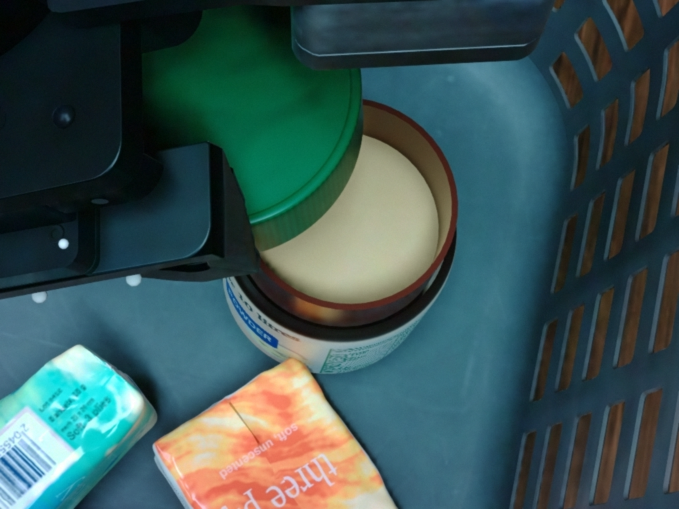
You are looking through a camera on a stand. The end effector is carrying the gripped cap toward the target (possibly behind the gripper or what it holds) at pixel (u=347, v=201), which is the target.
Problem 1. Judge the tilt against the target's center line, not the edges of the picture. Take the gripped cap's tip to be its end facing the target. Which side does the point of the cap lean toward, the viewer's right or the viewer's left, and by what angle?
The viewer's right, 5°

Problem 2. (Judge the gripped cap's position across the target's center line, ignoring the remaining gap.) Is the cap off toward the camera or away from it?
away

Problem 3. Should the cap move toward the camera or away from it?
toward

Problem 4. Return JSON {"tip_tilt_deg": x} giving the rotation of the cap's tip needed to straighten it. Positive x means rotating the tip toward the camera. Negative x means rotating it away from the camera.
{"tip_tilt_deg": 2}

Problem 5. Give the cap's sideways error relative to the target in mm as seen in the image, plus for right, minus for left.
-34.1 mm

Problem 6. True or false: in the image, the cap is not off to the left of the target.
False
